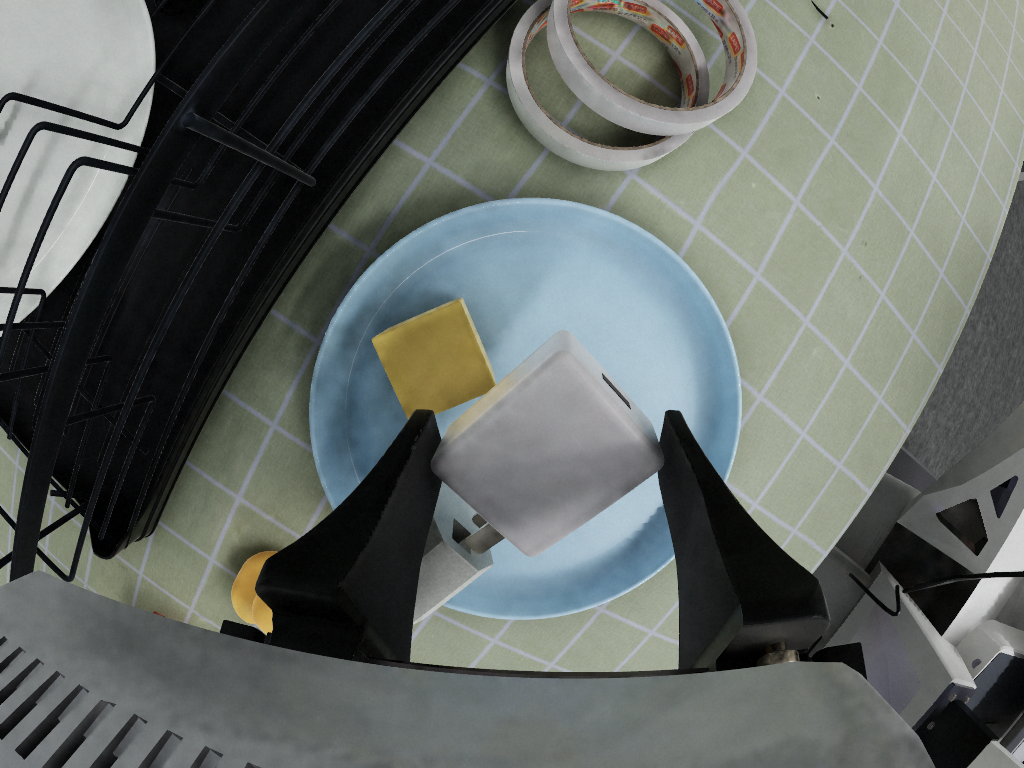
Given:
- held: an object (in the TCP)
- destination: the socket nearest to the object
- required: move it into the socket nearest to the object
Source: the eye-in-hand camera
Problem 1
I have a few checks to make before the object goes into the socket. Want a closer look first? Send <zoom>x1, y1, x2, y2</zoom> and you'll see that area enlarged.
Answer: <zoom>410, 440, 590, 620</zoom>
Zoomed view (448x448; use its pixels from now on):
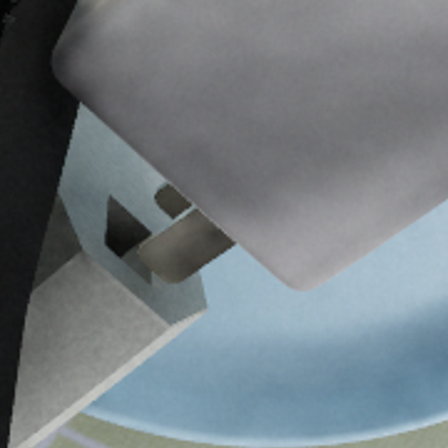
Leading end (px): (160, 239)
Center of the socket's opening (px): (129, 238)
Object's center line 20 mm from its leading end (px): (269, 160)
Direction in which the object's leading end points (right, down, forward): [-0.72, 0.62, 0.31]
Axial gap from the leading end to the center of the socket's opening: 4.1 mm
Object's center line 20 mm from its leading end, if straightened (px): (271, 145)
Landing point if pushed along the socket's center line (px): (138, 257)
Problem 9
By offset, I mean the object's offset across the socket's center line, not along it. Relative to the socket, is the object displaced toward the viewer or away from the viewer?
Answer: Toward the viewer
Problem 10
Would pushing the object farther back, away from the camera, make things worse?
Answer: No
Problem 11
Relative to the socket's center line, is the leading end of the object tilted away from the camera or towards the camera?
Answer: Away
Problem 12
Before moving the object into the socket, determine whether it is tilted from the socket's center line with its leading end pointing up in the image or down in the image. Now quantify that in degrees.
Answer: 4 degrees up
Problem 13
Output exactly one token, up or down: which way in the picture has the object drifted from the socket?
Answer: down
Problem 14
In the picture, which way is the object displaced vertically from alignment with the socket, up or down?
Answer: Down
